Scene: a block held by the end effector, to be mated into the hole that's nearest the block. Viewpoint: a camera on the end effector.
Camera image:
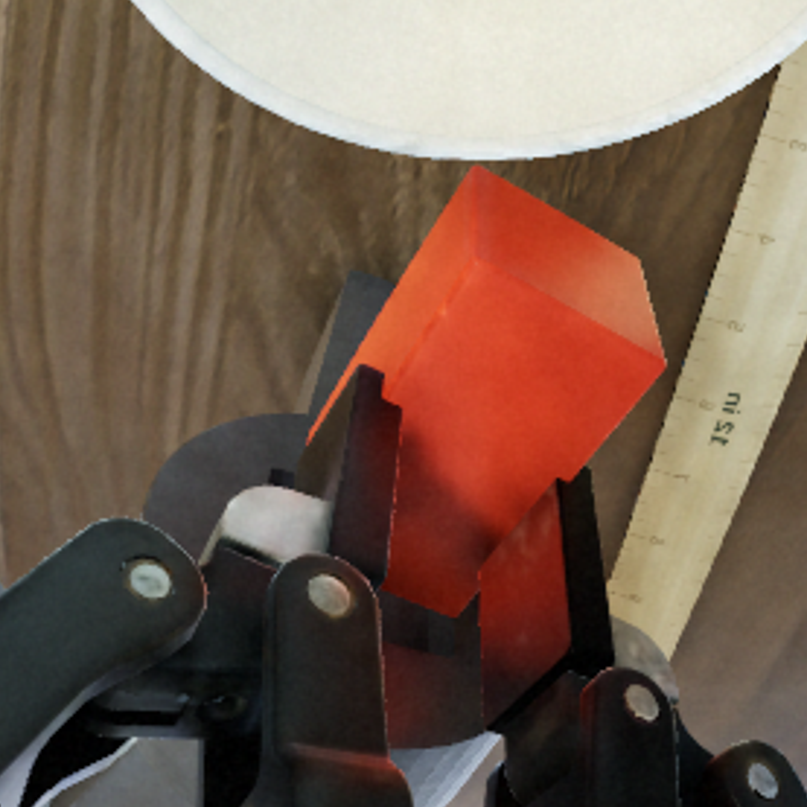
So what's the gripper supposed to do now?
Tilt the block's tail end 8° left, pivoting on its leading end. Then push it straight in.
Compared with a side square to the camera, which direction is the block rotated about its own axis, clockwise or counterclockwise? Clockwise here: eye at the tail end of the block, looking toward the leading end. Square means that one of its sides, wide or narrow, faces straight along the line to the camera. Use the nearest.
counterclockwise
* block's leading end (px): (378, 524)
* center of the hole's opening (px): (358, 558)
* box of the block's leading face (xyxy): [285, 432, 457, 622]
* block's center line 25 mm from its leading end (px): (456, 421)
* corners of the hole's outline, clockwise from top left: (271, 466), (449, 519), (454, 659), (248, 606)
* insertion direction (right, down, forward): [-0.45, 0.67, 0.59]
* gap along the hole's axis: 9 mm
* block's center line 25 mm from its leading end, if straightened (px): (437, 410)
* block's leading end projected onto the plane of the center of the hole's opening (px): (360, 559)
